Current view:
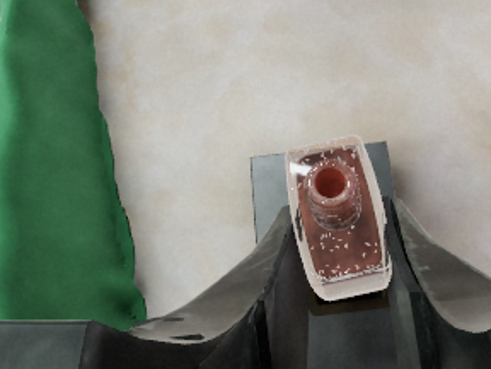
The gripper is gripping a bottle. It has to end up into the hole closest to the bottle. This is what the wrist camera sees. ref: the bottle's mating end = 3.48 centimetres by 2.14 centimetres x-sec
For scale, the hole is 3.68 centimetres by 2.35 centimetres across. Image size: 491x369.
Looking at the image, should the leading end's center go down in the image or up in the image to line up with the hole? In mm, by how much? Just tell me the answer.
1.9 mm up

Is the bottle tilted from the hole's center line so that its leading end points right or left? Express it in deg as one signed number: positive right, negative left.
3

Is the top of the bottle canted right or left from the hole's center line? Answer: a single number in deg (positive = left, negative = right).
3

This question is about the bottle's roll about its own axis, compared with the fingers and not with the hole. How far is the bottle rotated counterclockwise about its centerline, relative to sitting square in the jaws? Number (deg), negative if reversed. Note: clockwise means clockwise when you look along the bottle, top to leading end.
8

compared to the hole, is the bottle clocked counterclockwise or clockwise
counterclockwise

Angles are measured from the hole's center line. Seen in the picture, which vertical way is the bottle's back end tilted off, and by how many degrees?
Up, 3°

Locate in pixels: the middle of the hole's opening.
(343, 240)

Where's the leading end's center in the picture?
(344, 240)

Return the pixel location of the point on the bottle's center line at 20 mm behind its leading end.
(339, 219)

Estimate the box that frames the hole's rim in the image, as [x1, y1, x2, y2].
[298, 178, 390, 306]

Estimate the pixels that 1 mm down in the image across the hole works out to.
3.3

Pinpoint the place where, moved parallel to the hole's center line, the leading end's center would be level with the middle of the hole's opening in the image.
(345, 247)
